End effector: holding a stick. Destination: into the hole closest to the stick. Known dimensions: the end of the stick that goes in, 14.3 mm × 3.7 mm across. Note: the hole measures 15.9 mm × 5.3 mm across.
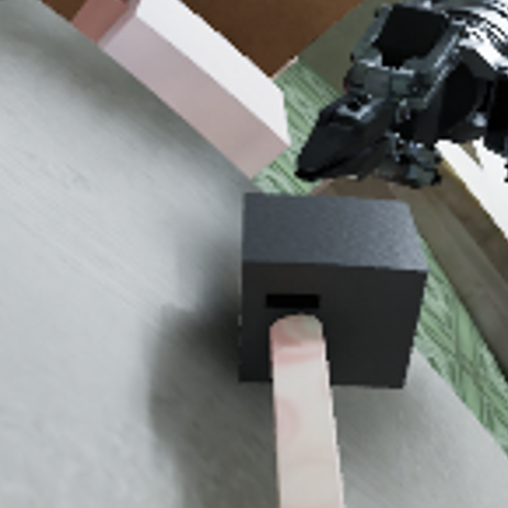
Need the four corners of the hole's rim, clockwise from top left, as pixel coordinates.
[265, 292], [320, 294], [319, 309], [264, 307]

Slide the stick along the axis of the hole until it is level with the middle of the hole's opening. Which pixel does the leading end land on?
[294, 305]

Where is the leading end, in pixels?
[295, 319]

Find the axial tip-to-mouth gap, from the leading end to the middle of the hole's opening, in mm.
7.2

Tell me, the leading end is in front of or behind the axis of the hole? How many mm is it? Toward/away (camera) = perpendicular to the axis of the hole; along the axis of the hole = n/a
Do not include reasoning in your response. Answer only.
1.7 mm behind

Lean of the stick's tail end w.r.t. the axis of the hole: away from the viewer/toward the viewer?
toward

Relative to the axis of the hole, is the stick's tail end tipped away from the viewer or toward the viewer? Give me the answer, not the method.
toward

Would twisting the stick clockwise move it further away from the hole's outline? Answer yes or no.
No

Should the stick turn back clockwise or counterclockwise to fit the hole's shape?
clockwise

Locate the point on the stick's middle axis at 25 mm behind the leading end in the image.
[299, 370]

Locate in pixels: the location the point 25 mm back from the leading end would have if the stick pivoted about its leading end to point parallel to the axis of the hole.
[299, 373]

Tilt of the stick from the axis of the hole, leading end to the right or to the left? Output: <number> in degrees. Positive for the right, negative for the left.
-1

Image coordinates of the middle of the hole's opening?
[292, 301]
